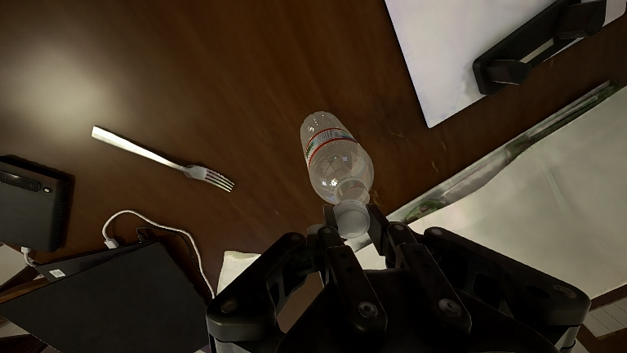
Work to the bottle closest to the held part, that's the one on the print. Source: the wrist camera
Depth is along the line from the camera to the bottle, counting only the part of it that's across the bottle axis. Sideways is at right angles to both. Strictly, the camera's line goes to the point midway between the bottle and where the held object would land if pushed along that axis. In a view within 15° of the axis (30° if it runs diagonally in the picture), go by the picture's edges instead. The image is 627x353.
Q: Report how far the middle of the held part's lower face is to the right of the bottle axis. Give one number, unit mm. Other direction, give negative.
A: -9.2
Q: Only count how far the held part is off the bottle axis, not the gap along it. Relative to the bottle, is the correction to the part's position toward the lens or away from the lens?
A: Toward the lens
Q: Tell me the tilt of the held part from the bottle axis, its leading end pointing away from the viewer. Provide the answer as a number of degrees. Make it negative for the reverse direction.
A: 9
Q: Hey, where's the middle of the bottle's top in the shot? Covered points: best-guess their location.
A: (354, 200)
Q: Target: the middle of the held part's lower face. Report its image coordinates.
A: (349, 215)
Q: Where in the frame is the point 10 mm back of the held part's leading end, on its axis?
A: (351, 222)
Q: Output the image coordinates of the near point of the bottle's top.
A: (349, 188)
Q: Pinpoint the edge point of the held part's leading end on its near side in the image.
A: (342, 200)
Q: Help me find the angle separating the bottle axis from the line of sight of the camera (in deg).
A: 39
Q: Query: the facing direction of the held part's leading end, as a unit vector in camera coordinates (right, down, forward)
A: [-0.03, -0.36, 0.93]
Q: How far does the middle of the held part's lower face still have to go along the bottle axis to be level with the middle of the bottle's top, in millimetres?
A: 10.4 mm
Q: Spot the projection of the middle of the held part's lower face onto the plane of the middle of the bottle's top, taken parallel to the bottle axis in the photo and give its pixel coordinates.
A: (345, 207)
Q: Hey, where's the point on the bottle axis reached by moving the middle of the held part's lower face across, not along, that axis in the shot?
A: (358, 208)
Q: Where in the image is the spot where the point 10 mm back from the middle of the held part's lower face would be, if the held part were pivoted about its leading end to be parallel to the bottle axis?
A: (352, 224)
